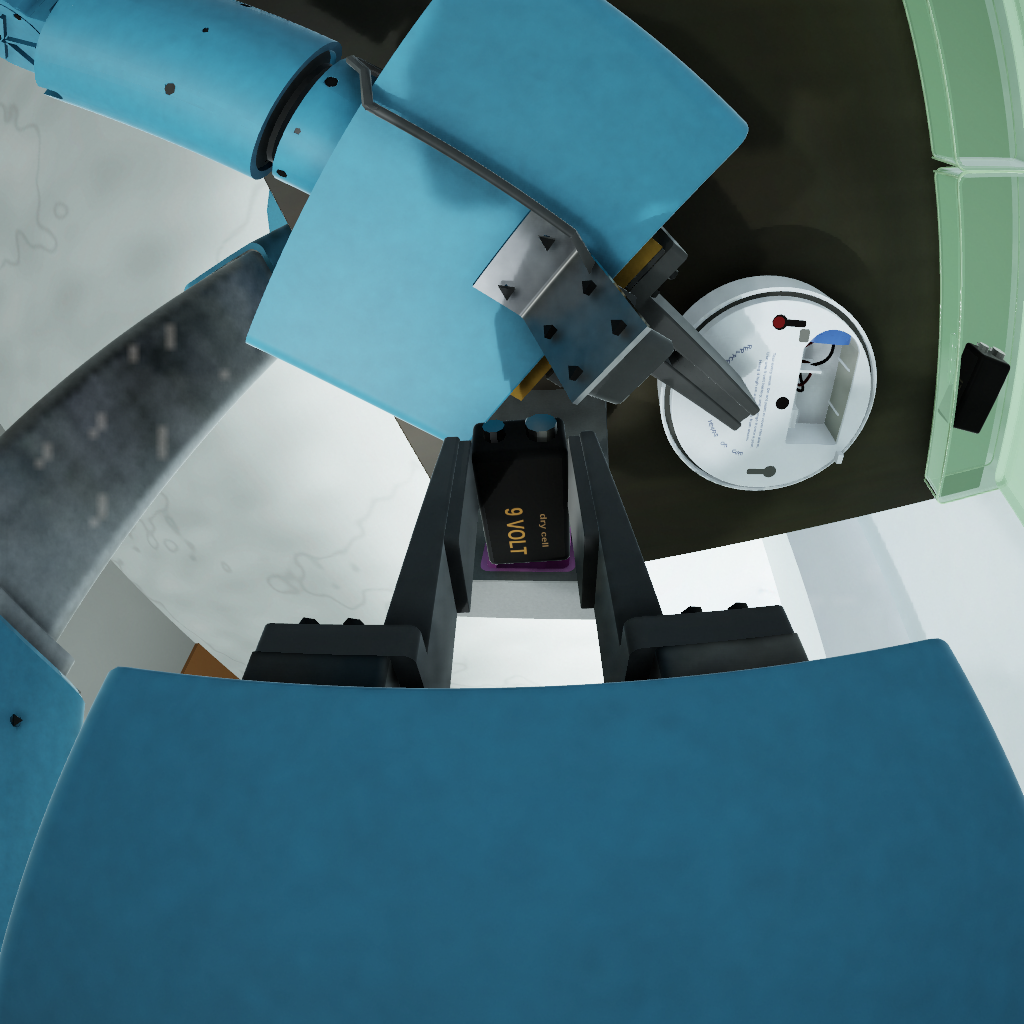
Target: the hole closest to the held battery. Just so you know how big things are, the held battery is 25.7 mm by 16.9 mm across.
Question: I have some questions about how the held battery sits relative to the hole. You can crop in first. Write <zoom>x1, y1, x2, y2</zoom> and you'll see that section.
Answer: <zoom>360, 320, 640, 600</zoom>
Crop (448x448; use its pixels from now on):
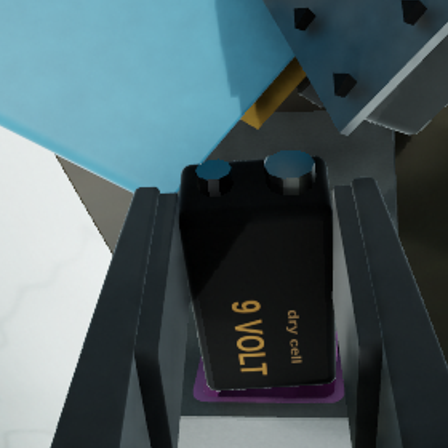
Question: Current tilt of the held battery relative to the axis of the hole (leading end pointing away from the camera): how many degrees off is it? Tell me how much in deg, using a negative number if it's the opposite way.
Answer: 3.5
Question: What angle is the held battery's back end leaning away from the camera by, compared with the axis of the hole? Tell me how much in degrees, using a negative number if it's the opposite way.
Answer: -3.5
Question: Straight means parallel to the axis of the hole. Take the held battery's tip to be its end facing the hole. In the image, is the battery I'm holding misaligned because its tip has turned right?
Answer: No
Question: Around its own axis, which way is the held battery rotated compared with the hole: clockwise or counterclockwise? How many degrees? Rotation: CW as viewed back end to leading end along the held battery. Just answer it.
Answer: 6.9° counterclockwise
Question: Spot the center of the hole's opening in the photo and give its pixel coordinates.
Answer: (271, 365)
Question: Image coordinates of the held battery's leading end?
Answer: (271, 360)
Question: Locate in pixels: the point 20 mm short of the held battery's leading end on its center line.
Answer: (263, 289)
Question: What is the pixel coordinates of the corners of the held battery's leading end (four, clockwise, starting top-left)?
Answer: (209, 334), (330, 326), (336, 387), (207, 395)
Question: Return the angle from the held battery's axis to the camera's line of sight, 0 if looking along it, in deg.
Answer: 41.6
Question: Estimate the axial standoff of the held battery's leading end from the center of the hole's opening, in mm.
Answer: 2
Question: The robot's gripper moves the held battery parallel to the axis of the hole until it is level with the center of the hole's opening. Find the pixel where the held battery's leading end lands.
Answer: (271, 365)
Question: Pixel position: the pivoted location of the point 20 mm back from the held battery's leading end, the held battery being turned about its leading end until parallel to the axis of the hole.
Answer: (260, 285)
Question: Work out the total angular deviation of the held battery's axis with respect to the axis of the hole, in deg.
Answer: 3.9
